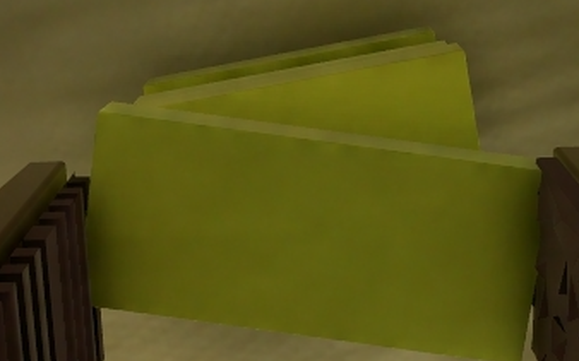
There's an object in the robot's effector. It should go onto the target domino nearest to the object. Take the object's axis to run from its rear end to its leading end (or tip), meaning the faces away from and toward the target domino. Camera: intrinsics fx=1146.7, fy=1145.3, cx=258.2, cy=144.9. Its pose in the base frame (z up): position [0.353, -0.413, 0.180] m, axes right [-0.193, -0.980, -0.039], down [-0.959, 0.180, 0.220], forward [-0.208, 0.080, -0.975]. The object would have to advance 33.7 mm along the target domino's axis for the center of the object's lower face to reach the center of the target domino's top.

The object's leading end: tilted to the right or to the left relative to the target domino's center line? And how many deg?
1° right

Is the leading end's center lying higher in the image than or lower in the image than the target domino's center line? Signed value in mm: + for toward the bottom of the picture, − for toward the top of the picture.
-0.4

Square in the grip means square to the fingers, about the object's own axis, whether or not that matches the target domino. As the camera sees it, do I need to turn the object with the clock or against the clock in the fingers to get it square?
against

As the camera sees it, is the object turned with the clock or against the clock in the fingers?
with

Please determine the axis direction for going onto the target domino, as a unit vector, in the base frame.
[0.00, 0.00, -1.00]

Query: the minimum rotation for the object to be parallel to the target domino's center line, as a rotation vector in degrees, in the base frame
[0, -2, 0]

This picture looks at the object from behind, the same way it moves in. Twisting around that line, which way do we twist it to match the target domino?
Counterclockwise.

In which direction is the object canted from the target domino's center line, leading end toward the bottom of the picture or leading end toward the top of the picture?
down

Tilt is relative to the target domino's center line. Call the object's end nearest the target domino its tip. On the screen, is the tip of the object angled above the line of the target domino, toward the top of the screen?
No

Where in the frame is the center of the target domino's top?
[308, 153]

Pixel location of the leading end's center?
[311, 222]

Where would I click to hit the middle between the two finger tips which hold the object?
[309, 259]

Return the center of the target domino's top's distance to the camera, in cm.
15.4 cm

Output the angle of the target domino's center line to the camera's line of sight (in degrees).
13

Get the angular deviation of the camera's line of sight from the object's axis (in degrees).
14

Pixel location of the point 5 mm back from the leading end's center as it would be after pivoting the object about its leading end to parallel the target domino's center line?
[311, 236]

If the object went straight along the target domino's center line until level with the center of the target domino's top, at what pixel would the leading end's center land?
[310, 150]

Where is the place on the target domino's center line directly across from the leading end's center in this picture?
[309, 226]
